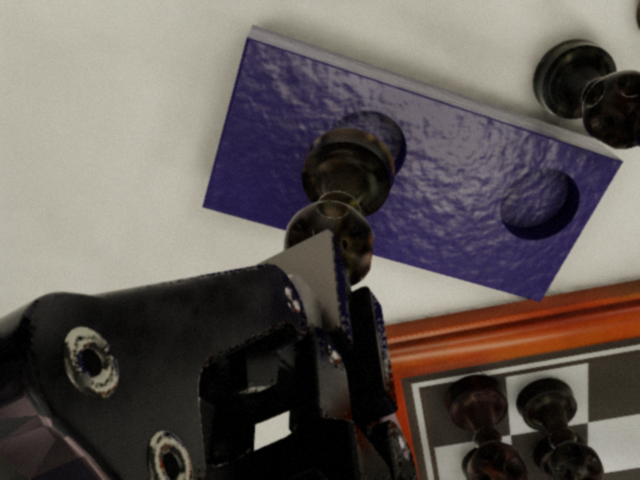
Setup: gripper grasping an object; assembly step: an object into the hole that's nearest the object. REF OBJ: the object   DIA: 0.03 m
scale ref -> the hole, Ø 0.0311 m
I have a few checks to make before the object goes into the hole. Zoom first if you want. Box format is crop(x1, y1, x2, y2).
crop(210, 40, 460, 290)
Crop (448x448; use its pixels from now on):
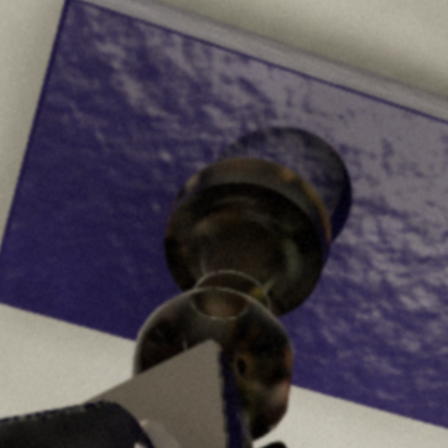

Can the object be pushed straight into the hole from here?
Not yet. Tilt the object's rear end 13° to the right and 4° nearer to the camera, pivoting on its leading end. Shift the object 6 mm to the right and 6 mm further from the camera. Then push it straight in.
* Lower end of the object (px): [250, 229]
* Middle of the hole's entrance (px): [277, 199]
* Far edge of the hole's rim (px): [291, 266]
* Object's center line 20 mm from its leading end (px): [233, 285]
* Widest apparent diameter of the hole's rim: 150 px
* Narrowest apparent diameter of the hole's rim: 140 px
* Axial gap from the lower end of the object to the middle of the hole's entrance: 29 mm
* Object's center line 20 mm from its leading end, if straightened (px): [258, 273]
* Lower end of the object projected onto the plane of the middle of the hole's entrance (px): [241, 179]
